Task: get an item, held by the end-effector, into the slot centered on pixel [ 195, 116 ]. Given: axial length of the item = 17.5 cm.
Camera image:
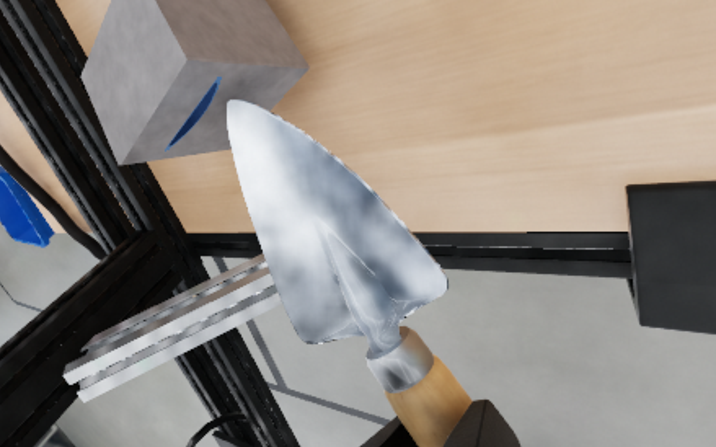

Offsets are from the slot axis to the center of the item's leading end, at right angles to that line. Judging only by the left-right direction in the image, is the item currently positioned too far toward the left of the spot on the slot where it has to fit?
No
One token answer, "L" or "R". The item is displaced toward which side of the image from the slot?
R
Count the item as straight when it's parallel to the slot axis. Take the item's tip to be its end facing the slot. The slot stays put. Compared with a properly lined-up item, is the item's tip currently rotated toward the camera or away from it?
The tip is rotated 4° toward the camera.
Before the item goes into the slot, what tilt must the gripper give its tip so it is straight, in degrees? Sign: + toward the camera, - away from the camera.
-4°
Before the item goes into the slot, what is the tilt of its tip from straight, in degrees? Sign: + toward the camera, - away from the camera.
+4°
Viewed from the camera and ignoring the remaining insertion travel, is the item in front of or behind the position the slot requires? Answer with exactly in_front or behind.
in_front
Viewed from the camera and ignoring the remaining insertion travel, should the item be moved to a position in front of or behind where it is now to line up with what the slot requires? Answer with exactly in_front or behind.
behind
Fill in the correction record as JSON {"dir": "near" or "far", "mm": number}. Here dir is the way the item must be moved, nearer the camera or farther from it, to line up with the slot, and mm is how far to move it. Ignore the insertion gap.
{"dir": "far", "mm": 4}
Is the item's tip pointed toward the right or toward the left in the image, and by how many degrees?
Toward the left, 6°
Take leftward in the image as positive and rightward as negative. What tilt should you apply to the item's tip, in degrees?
-6°
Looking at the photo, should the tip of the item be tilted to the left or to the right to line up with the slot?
To the right.
